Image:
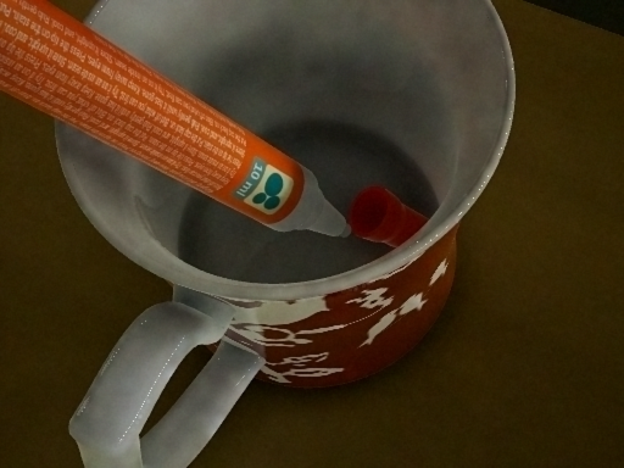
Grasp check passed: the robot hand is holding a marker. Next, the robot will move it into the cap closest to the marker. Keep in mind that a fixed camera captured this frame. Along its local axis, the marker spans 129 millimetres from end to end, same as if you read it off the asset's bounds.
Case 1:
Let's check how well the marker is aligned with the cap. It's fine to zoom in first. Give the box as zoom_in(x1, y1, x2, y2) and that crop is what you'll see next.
zoom_in(240, 160, 420, 340)
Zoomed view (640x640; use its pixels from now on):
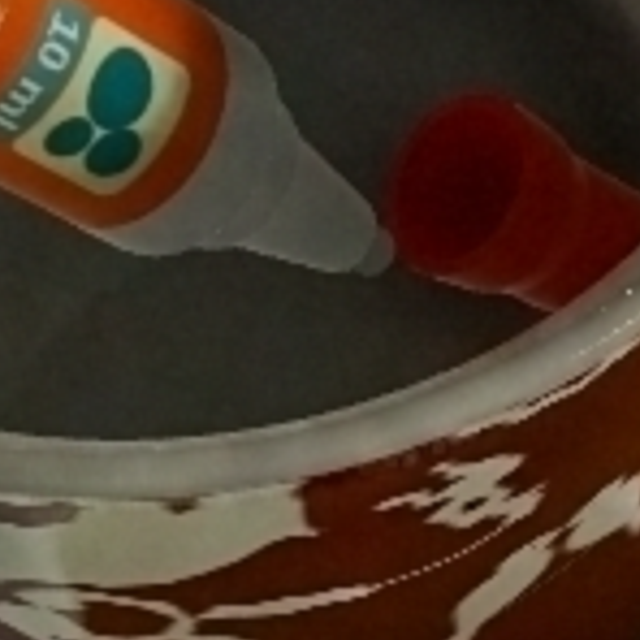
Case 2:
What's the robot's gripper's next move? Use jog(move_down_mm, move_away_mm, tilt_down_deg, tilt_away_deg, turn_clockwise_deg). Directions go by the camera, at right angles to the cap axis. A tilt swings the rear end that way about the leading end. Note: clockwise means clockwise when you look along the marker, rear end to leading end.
jog(-7.6, 4.4, 4, 8, 0)
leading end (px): [379, 255]
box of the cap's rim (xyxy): [397, 107, 521, 260]
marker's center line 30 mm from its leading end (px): [131, 112]
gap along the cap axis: 8.6 mm
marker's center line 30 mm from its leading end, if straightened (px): [81, 124]
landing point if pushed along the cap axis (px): [453, 288]
